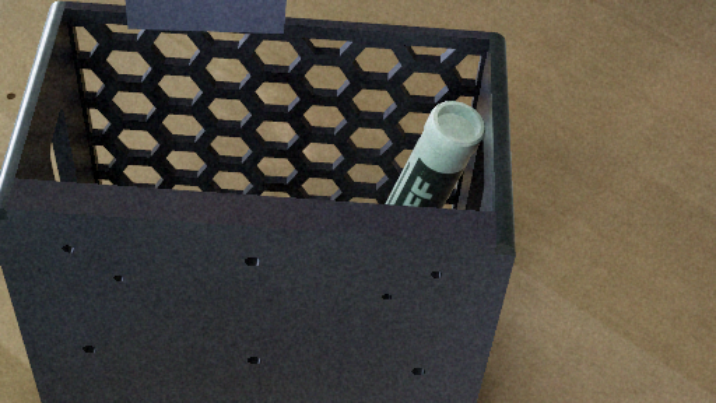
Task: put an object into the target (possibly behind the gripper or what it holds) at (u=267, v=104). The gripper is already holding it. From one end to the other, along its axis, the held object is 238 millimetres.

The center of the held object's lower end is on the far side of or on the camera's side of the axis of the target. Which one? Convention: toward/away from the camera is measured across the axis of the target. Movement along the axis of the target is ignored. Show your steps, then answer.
Lower end at (205, 20), target at (267, 104)
Gap along the axis ≈ 20.0 mm
Pushed straight in, it lands at (208, 73)
Its miss has a component of 32.5 px away from the camera
Scale that way ≈ 2.58 px/mm
Offset = 32.5 / 2.58 = 12.6 mm
Answer: Far side
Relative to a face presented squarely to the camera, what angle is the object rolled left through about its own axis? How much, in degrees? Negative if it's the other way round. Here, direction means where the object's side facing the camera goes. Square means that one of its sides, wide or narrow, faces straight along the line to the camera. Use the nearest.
5
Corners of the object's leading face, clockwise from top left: (127, 6), (284, 11), (283, 34), (124, 29)
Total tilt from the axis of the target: 2 degrees
